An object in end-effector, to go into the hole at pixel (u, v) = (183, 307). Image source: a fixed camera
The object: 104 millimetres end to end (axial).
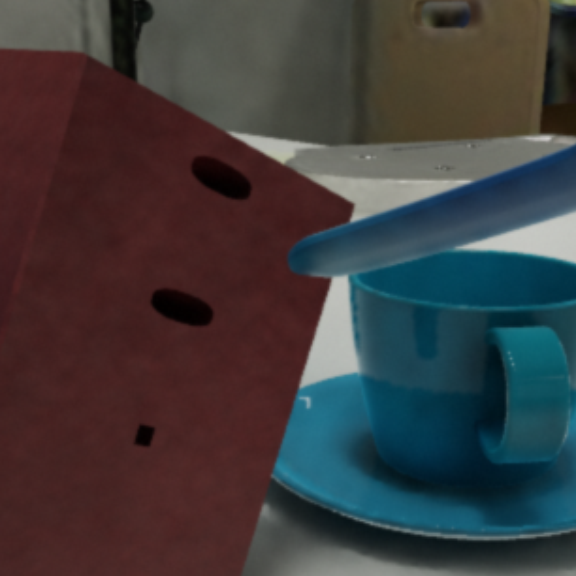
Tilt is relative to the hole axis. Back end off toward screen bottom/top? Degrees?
Toward screen top, 20.8°
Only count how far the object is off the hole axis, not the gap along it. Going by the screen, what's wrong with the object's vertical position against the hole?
It's high
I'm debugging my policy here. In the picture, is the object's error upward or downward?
Upward
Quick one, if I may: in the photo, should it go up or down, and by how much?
Down, 9.5 mm
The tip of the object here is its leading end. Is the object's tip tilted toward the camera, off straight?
No.
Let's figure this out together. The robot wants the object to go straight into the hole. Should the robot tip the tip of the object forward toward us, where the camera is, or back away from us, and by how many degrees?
Forward toward us, 4.5 degrees.
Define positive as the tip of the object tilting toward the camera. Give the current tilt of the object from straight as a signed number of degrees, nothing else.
-4.5
